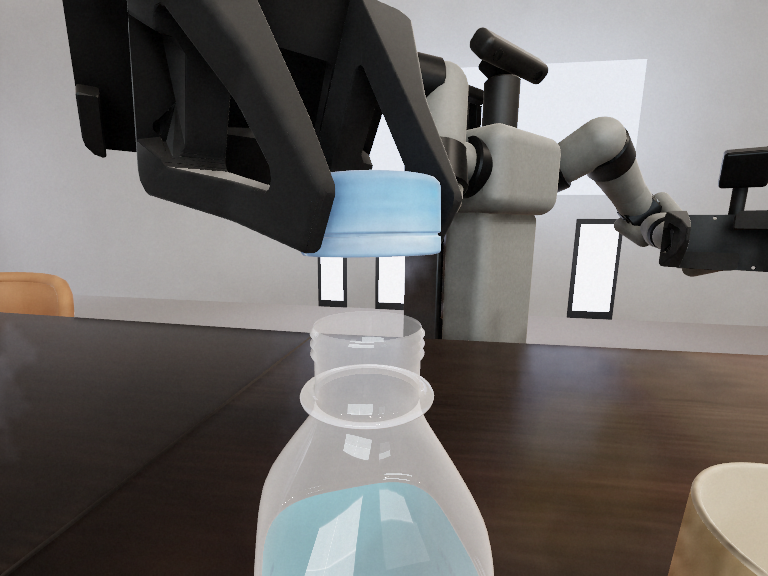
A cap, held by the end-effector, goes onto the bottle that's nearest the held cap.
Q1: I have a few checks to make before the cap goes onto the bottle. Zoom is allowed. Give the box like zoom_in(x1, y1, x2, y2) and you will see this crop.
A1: zoom_in(210, 110, 500, 400)
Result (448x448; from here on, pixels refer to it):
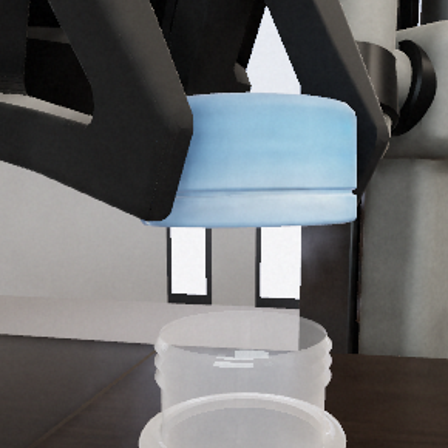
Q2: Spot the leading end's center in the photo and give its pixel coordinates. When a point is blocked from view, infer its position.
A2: [249, 222]
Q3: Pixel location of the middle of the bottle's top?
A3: [243, 334]
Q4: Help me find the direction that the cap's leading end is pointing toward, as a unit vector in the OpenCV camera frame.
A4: [0.02, 0.99, 0.14]
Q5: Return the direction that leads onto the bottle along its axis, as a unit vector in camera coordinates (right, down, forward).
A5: [-0.01, 0.98, 0.18]
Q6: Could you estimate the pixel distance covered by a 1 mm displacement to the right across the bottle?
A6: 6.5
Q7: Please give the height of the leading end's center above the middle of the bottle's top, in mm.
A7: 17.3 mm
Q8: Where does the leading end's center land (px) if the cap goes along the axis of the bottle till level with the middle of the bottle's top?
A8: [248, 337]
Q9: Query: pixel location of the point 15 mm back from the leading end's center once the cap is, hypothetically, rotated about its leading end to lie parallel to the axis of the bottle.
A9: [249, 114]
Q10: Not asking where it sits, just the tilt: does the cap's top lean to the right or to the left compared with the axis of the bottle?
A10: Left
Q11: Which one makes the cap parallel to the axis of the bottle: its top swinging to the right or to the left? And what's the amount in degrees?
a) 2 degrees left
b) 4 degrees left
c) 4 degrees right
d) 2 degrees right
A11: d
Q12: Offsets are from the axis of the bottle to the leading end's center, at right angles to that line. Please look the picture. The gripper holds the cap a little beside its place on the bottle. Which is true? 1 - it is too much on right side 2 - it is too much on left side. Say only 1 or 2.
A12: 1
